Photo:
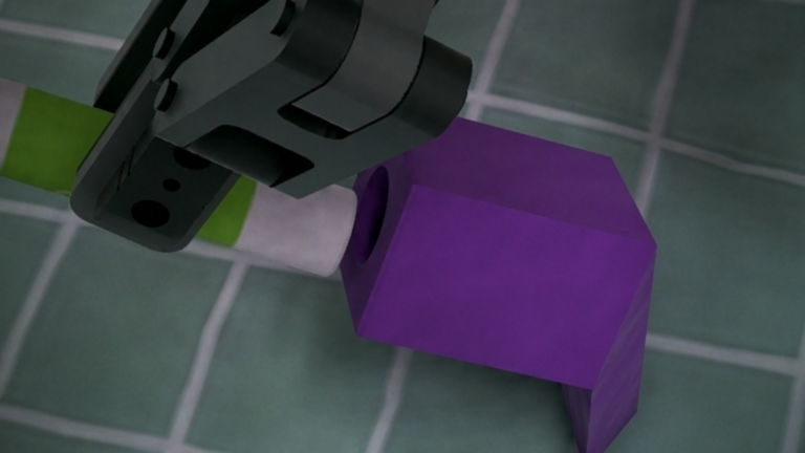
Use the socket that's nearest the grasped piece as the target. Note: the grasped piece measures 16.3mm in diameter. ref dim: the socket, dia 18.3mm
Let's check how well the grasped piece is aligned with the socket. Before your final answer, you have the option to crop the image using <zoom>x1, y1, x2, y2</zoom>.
<zoom>200, 90, 480, 370</zoom>
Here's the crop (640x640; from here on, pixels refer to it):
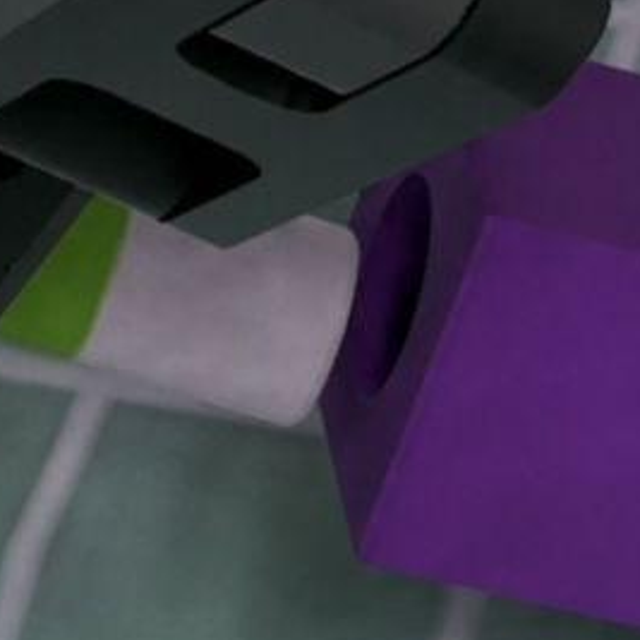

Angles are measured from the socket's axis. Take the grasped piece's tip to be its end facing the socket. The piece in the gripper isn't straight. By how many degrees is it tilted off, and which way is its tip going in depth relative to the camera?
3°, tip toward the camera

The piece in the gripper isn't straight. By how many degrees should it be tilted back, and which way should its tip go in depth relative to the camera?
3°, tip away from the camera

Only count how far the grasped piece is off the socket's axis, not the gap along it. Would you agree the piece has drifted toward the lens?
No

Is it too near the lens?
No

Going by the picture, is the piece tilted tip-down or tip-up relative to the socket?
tip-down

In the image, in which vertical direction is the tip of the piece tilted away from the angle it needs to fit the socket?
Down

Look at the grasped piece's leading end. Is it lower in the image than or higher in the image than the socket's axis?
Lower

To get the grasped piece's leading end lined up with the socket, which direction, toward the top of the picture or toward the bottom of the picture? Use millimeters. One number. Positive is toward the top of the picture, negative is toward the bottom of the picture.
4.5
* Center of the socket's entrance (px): [389, 286]
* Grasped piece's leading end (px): [325, 329]
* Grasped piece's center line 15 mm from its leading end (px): [145, 273]
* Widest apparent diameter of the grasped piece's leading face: 206 px
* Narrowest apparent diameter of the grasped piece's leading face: 42 px
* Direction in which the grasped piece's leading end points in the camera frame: [0.93, 0.29, 0.23]
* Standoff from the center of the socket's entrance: 3.0 mm
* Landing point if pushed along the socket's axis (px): [361, 338]
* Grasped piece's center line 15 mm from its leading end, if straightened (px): [144, 285]
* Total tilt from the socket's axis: 5°
